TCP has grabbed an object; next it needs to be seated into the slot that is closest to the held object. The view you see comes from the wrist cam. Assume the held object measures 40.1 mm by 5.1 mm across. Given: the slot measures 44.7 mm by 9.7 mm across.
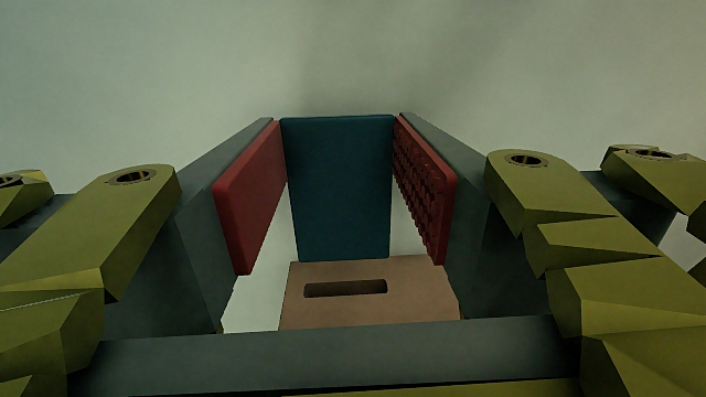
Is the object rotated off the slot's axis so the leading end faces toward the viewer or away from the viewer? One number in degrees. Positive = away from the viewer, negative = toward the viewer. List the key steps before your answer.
Leading end at (344, 258)
50 mm back along its center line: (338, 149)
If it were straight, that would be at (338, 154)
The difference has a component of 5.2 px away from the viewer
At about 1.11 px/mm, that's 5.2 / 1.11 = 4.7 mm
Its back end leans asin(4.7 / 50) = 5° that way, so its leading end points toward the viewer
=> -5
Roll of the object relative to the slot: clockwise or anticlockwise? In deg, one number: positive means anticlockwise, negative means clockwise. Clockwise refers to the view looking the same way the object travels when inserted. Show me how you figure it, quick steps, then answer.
Across its leading end, its midline runs from (299, 260) to (389, 256)
Matched to the slot, that would run from (298, 260) to (389, 255)
So it's rolled about 0°
=> 0
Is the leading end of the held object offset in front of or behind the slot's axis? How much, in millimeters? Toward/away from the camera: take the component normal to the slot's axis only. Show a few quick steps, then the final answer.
Leading end at (344, 258), slot at (345, 288)
Gap along the axis ≈ 31.8 mm
Pushed straight in, it lands at (346, 304)
Its miss has a component of 16.2 px toward the viewer
Scale that way ≈ 1.58 px/mm
Offset = 16.2 / 1.58 = 10.3 mm
=> in front, 10.3 mm
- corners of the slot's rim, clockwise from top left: (304, 283), (385, 278), (388, 293), (302, 298)
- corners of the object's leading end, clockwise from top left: (299, 256), (388, 252), (389, 259), (298, 264)
